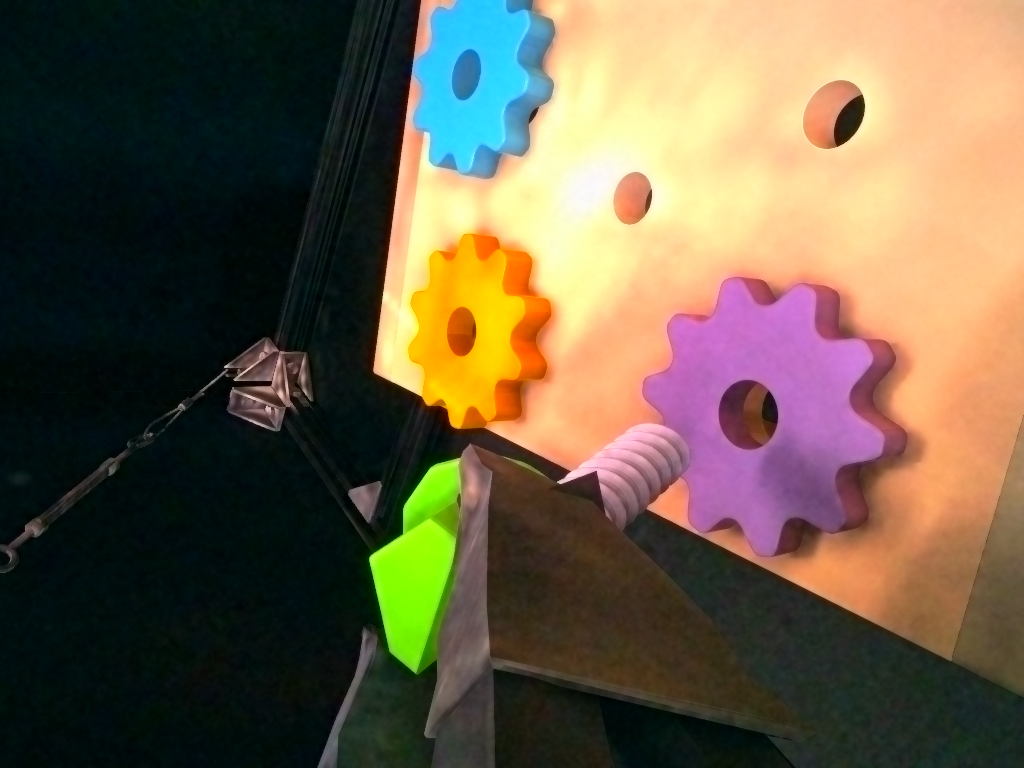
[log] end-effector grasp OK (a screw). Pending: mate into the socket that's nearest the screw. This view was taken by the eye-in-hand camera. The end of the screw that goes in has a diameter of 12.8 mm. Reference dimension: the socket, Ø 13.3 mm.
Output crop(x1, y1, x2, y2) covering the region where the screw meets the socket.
crop(500, 250, 870, 620)
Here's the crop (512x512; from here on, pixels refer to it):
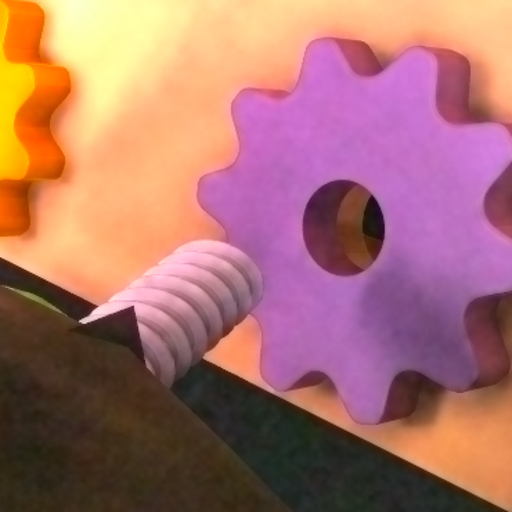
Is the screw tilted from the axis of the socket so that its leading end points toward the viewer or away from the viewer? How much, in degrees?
12° away
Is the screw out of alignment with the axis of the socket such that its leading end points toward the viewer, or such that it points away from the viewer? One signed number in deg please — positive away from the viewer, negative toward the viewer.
12
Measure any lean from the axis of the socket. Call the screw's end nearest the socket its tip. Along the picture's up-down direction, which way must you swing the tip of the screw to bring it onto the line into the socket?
Downward
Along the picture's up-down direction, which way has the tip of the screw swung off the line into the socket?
Upward
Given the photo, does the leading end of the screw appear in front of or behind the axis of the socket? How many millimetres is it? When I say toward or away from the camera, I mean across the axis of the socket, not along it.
1.2 mm behind
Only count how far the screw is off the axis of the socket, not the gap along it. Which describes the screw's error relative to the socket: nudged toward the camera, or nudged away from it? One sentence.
It's nudged away from the camera.
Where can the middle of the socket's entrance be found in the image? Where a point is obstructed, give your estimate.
[341, 228]
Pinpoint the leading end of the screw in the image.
[224, 275]
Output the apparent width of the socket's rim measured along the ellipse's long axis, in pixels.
96
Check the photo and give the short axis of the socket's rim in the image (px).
81
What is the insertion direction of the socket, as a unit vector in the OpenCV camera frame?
[0.77, -0.01, 0.64]
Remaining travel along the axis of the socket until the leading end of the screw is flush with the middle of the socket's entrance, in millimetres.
24.1 mm
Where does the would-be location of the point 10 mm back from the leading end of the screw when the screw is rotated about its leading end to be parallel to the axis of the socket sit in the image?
[170, 280]
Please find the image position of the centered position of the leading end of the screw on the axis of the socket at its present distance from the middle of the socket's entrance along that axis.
[228, 234]
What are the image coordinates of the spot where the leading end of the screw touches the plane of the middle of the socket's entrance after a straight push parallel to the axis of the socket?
[337, 264]
